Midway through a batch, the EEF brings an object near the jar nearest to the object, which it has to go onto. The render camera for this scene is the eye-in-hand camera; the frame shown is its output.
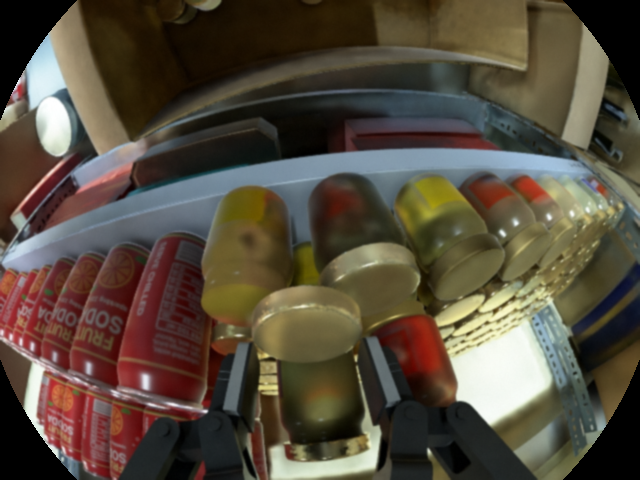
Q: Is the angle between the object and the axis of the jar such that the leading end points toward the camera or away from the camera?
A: Away

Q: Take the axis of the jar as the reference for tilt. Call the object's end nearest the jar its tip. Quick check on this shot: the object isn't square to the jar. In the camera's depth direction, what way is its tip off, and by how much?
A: Away from the camera, 10°

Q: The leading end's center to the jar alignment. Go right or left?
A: Left

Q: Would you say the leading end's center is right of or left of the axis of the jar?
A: Right

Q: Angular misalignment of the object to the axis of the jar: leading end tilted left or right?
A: Right

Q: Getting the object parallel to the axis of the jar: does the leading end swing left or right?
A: Left
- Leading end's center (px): [306, 321]
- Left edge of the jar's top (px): [202, 307]
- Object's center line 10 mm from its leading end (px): [307, 339]
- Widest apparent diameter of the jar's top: 88 px
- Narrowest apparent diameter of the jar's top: 43 px
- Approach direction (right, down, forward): [-0.13, -0.71, 0.70]
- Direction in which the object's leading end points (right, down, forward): [-0.08, -0.57, 0.81]
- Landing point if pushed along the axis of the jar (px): [304, 307]
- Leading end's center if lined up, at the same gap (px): [244, 323]
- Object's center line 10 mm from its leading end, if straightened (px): [308, 341]
